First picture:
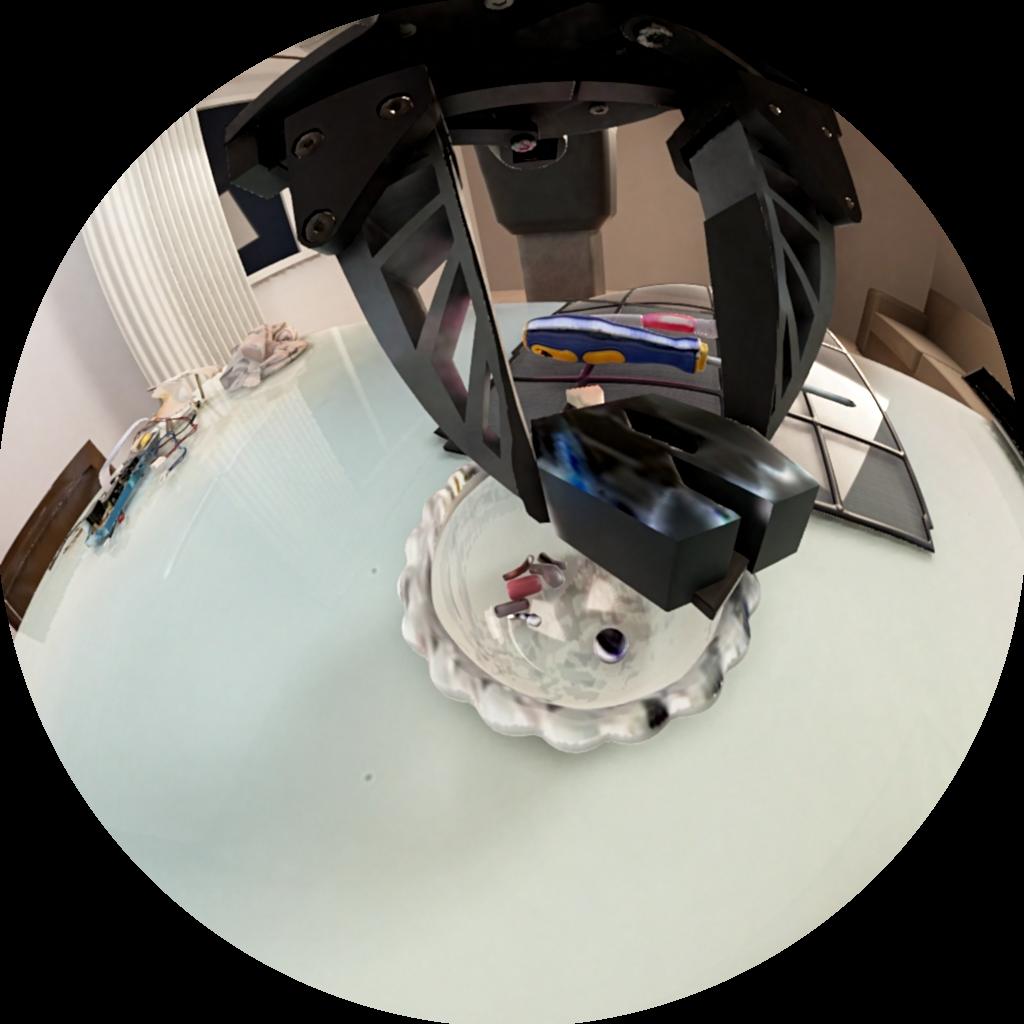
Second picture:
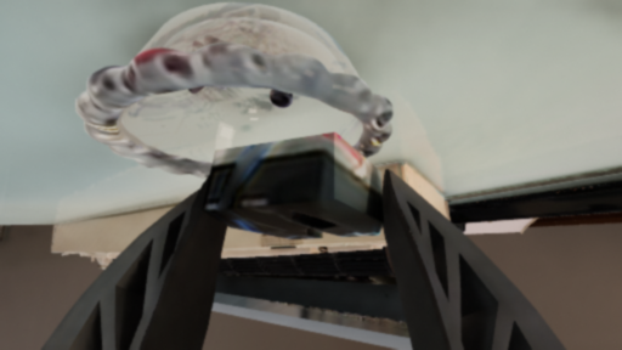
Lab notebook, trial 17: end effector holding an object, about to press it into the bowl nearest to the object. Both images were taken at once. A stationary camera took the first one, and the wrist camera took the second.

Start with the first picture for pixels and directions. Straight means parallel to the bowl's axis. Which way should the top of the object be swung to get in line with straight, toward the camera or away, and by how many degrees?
Toward the camera, 9°

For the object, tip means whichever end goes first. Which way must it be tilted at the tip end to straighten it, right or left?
left
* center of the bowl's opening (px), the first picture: (580, 540)
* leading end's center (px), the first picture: (659, 512)
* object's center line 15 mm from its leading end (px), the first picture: (664, 452)
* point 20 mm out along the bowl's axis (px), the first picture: (579, 477)
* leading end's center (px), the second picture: (308, 175)
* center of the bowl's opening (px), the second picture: (255, 152)
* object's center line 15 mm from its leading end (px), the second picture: (308, 220)
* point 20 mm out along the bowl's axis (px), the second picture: (254, 212)
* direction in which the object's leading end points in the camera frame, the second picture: [0.00, -0.92, 0.39]
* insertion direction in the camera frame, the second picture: [-0.04, -0.97, 0.23]
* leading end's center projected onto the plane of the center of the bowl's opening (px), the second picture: (307, 151)
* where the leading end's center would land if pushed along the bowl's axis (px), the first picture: (653, 536)
